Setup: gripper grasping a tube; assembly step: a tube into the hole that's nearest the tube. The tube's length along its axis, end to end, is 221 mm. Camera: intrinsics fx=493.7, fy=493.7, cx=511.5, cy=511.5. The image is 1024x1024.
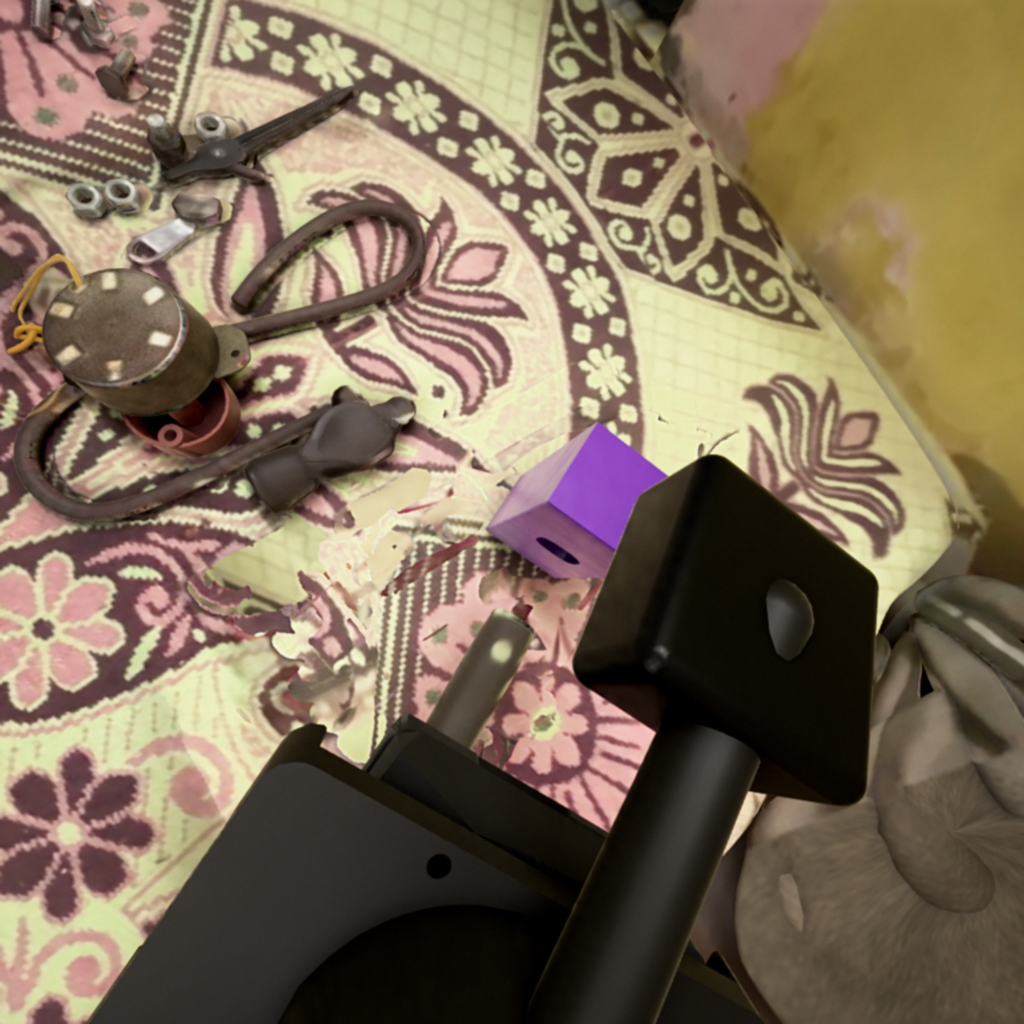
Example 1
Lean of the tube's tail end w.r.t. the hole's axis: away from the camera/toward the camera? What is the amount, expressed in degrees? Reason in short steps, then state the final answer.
If it were straight, the tube would be seen about 85° from end-on
It's seen about 81° from end-on
Its tail end leans 85 - 81 = 4° toward the camera, so its leading end points away from the camera
So: toward, 4 deg

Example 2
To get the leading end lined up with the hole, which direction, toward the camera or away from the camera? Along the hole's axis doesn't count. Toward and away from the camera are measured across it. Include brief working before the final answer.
Leading end at [516, 618], hole at [557, 551]
Gap along the axis ≈ 33.3 mm
Pushed straight in, it lands at [558, 548]
Its miss has a component of 3.3 px toward the camera
Scale that way ≈ 0.58 px/mm
Offset = 3.3 / 0.58 = 5.7 mm
So: away

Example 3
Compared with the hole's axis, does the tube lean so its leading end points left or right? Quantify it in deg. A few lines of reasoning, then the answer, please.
Leading end at [516, 618]
30 mm back along its center line: [475, 688]
If it were straight, that would be at [474, 687]
The difference has a component of 2.0 px right
At about 2.7 px/mm, that's 2.0 / 2.7 = 0.7 mm
Its tail end leans asin(0.7 / 30) = 1° that way, so its leading end points left
So: left, 1 deg
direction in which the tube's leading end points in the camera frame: [0.50, -0.80, 0.33]
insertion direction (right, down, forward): [0.53, -0.81, 0.26]
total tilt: 4 deg
